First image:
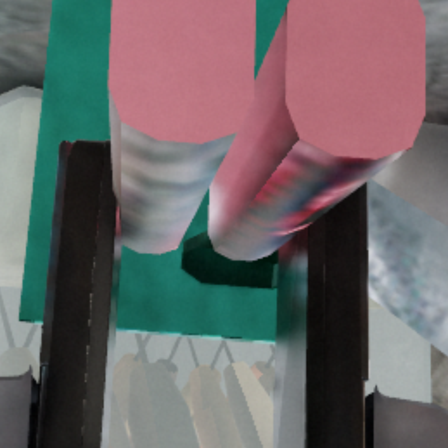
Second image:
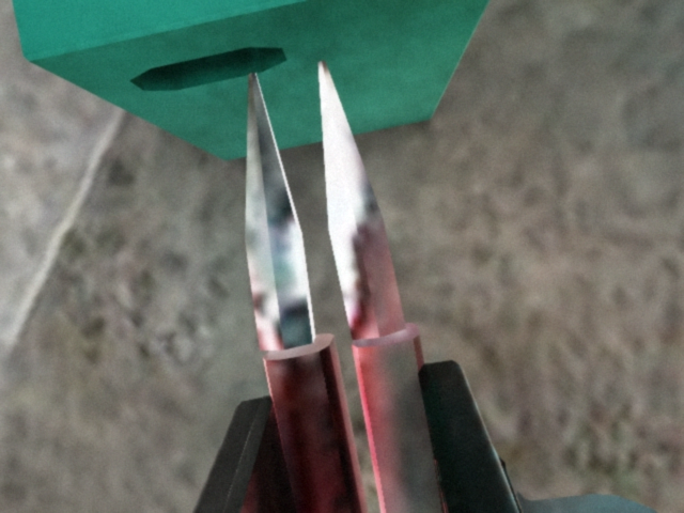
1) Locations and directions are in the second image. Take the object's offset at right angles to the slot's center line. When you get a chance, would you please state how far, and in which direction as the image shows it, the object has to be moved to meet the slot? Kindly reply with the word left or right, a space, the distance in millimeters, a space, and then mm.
left 11 mm
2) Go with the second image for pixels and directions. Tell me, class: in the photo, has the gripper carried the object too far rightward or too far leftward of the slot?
It has carried it too far rightward.
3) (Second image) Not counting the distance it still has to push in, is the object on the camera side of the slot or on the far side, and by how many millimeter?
On the far side, 1 mm.
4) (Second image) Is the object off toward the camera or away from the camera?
away from the camera
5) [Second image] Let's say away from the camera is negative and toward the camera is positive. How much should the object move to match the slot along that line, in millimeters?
+1 mm
